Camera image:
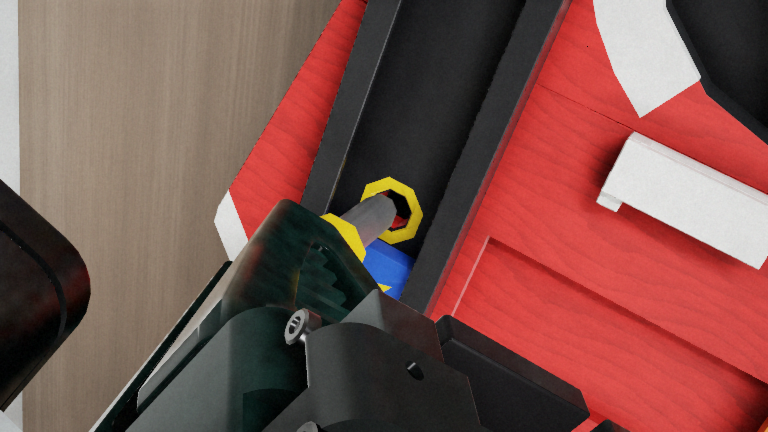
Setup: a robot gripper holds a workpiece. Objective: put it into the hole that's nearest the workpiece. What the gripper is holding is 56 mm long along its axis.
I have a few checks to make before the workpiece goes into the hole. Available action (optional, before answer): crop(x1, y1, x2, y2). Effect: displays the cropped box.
crop(310, 130, 460, 280)
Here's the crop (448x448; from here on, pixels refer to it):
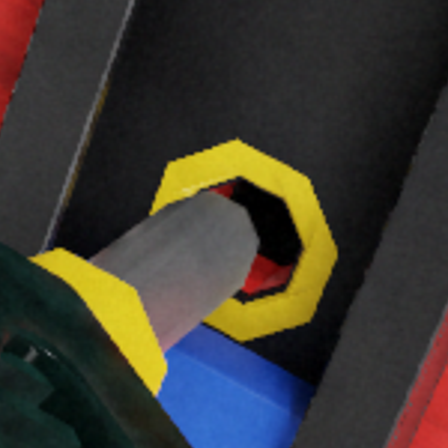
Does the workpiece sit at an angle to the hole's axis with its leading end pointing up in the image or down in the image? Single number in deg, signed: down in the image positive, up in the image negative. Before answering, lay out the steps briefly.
Leading end at [219, 233]
20 mm back along its center line: [122, 309]
If it were straight, that would be at [118, 306]
The difference has a component of 2.8 px down in the image
At about 11.57 px/mm, that's 2.8 / 11.57 = 0.2 mm
Its back end leans asin(0.2 / 20) = 1° that way, so its leading end points up in the image
So: -1
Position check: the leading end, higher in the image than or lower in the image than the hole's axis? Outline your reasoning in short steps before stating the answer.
Leading end at [219, 233], hole at [239, 241]
Gap along the axis ≈ 9.7 mm
Pushed straight in, it lands at [262, 202]
Its miss has a component of 42.6 px up in the image
Scale that way ≈ 10.4 px/mm
Offset = 42.6 / 10.4 = 4.1 mm
So: Higher
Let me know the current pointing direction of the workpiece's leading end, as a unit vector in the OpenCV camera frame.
[0.39, -0.31, 0.86]
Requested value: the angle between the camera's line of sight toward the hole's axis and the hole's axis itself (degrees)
30°
